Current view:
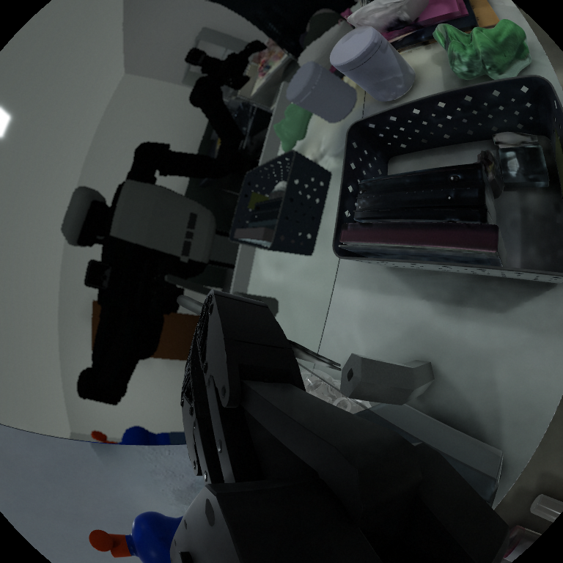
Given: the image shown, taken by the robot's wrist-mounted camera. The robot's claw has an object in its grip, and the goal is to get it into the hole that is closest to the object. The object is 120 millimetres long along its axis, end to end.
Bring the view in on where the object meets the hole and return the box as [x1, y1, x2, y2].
[290, 320, 390, 420]
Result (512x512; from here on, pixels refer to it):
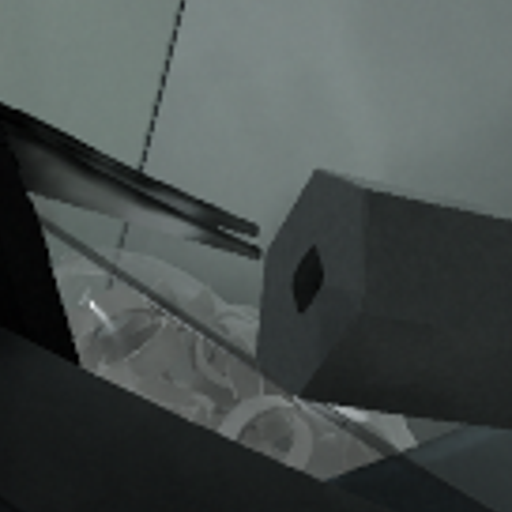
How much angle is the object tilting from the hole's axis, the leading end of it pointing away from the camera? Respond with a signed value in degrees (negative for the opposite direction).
0
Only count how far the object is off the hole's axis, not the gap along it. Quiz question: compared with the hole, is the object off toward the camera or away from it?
Toward it
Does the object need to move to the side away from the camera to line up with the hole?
Yes
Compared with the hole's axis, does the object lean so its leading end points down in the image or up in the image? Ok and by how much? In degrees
Down, 7°
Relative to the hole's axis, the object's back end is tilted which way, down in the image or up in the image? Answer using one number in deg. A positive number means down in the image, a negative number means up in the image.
-7
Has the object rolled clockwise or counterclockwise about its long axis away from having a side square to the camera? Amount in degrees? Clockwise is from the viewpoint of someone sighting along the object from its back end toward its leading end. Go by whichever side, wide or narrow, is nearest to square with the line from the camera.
Hard to tell from this view: somewhere between 47° clockwise and 10° clockwise. I'd look again from closer, or from another side.
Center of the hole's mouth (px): (307, 279)
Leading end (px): (258, 242)
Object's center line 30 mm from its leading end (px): (58, 167)
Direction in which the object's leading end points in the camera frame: [0.91, 0.40, 0.05]
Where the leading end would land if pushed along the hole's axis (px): (321, 256)
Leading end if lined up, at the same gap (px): (245, 266)
